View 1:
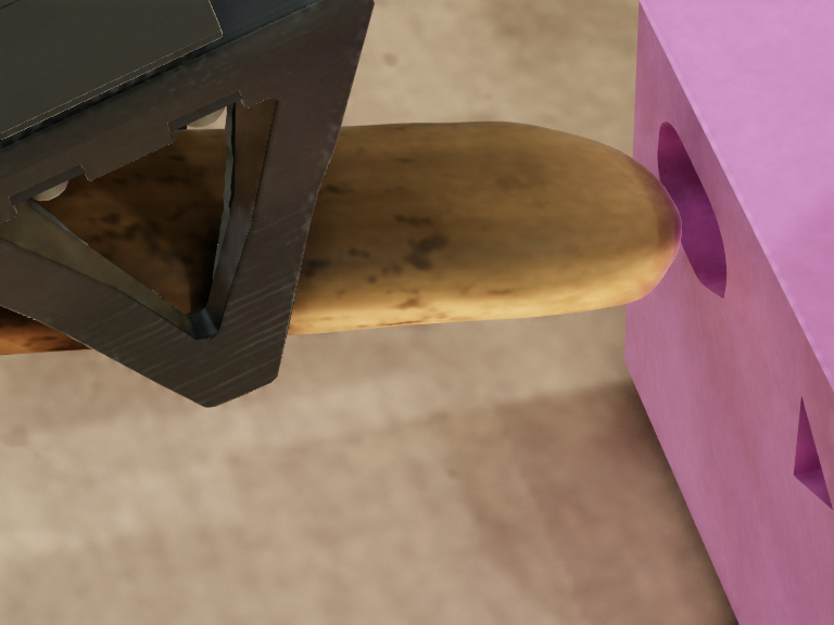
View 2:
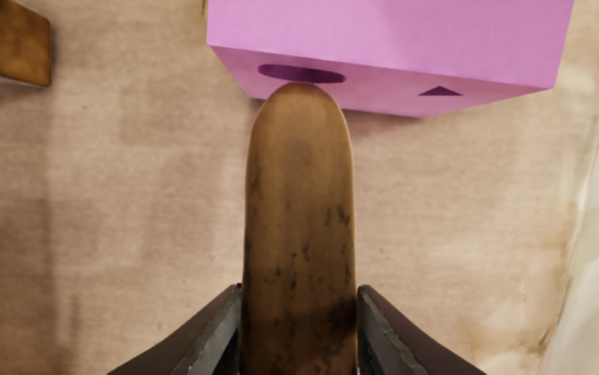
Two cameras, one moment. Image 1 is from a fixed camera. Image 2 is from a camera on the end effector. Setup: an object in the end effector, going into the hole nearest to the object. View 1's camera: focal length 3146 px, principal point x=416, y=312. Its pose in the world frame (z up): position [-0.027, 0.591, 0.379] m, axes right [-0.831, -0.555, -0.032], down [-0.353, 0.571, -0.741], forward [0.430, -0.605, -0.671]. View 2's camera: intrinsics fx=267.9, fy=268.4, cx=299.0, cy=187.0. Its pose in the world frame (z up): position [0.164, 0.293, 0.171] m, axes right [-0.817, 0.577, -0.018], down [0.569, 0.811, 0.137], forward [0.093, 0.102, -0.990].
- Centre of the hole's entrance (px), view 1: x=691, y=214
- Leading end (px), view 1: x=672, y=218
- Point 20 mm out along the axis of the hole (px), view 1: x=565, y=239
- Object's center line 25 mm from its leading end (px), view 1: x=524, y=226
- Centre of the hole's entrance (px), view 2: x=301, y=75
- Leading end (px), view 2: x=300, y=83
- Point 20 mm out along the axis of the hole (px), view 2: x=296, y=130
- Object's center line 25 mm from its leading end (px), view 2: x=300, y=150
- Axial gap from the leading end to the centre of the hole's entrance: 3.0 mm
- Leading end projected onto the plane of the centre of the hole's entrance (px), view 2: x=301, y=75
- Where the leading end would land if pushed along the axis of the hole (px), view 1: x=691, y=214
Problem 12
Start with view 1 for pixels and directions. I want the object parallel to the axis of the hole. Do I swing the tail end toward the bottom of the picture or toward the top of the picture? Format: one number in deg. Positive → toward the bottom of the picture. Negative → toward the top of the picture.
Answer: +7
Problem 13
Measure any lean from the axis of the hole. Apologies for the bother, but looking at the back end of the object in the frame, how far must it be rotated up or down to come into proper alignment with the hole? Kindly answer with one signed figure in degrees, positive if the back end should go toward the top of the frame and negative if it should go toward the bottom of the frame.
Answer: -7°
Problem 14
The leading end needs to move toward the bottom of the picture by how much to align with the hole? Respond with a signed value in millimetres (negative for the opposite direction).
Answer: 0.0
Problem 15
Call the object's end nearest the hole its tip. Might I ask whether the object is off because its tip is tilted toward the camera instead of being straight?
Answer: No
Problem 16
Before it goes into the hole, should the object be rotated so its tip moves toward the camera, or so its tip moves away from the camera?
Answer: It should be rotated so its tip moves toward the camera.
